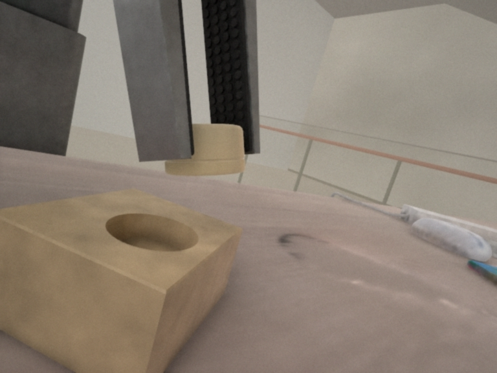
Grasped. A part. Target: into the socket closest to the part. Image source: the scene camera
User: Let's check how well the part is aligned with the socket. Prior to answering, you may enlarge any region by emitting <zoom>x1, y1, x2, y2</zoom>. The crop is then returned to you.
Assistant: <zoom>20, 80, 290, 350</zoom>
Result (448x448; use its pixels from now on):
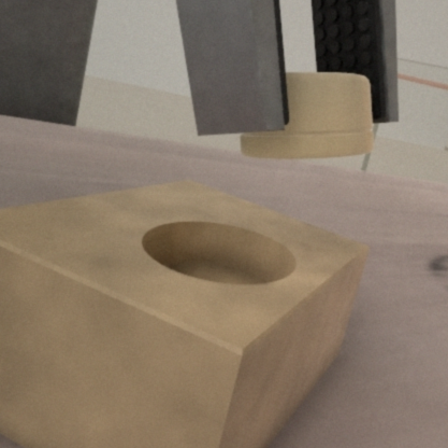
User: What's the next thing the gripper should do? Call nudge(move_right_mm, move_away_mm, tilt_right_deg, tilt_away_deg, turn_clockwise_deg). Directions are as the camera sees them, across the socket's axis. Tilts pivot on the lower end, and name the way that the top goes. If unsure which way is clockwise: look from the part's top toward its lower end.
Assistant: nudge(-12.7, -12.2, 16, -5, 0)
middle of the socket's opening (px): [223, 249]
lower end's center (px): [308, 152]
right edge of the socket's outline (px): [296, 264]
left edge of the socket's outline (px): [145, 233]
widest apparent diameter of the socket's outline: 156 px
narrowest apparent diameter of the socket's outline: 58 px
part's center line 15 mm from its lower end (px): [306, 86]
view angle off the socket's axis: 67.9°
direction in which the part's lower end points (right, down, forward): [0.01, 0.99, 0.14]
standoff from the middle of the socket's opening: 22.3 mm
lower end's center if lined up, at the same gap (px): [247, 146]
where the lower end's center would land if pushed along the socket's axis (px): [285, 241]
